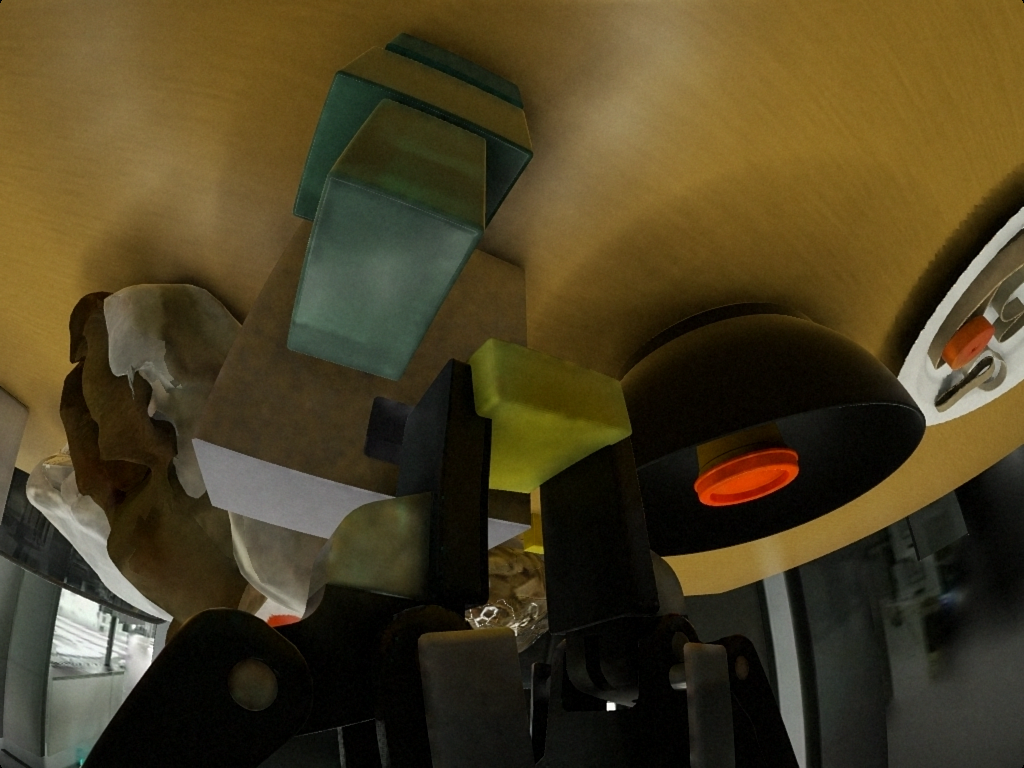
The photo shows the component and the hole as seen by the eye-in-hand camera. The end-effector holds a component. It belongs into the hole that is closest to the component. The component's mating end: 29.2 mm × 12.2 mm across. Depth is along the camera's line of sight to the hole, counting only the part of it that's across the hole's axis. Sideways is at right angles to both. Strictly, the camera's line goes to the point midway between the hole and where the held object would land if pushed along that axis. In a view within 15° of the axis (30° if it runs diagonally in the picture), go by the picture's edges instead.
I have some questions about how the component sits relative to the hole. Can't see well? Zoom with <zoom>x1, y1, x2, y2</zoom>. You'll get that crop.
<zoom>290, 330, 650, 690</zoom>
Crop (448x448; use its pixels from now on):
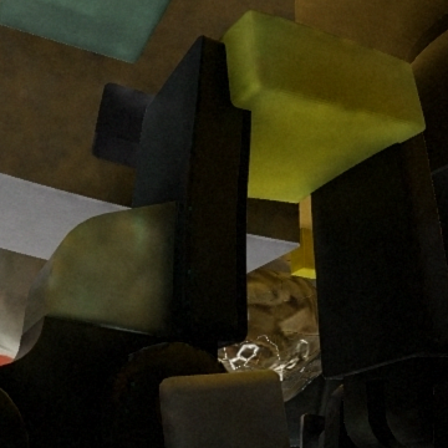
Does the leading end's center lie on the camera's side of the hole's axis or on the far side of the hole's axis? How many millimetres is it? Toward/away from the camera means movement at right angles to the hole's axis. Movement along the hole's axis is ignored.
camera's side, 1 mm
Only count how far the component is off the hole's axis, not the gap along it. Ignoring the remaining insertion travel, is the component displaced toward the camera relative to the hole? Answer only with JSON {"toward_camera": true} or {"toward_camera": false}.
{"toward_camera": true}
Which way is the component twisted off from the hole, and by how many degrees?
Counterclockwise, 7°
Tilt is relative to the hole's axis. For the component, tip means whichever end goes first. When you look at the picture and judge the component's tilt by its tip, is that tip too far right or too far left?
The tip is too far left.
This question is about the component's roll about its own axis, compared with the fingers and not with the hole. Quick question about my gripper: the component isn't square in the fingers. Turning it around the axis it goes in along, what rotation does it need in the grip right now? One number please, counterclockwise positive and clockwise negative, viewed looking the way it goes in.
-7°
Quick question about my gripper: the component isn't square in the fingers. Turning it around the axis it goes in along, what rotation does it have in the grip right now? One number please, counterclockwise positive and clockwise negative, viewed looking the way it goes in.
7°
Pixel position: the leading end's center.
[225, 165]
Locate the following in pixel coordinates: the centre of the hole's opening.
[184, 140]
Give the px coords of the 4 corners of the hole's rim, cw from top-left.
[105, 78], [265, 127], [264, 199], [89, 155]
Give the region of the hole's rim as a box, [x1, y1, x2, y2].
[89, 78, 265, 199]
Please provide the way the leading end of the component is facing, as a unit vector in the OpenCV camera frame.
[-0.54, 0.50, 0.67]
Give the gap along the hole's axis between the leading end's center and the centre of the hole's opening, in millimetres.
5 mm
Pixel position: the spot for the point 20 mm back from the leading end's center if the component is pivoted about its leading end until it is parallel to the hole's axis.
[283, 110]
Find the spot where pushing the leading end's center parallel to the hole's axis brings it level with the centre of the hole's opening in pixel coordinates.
[214, 175]
